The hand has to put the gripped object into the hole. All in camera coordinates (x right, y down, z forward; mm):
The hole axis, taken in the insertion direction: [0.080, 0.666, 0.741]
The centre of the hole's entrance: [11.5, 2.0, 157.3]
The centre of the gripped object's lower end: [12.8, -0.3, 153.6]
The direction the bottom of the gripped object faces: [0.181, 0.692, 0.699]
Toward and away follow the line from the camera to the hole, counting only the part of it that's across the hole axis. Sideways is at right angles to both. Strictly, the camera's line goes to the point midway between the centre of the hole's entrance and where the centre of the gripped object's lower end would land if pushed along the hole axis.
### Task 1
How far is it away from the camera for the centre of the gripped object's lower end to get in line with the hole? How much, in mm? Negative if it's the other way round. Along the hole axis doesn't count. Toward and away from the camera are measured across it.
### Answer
+0.7

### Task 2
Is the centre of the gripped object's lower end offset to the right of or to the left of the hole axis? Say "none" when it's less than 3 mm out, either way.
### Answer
none

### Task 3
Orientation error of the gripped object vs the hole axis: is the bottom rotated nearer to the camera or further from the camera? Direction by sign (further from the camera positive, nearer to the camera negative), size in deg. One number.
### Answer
-3

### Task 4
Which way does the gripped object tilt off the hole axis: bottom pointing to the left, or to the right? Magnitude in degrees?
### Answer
right, 6 degrees
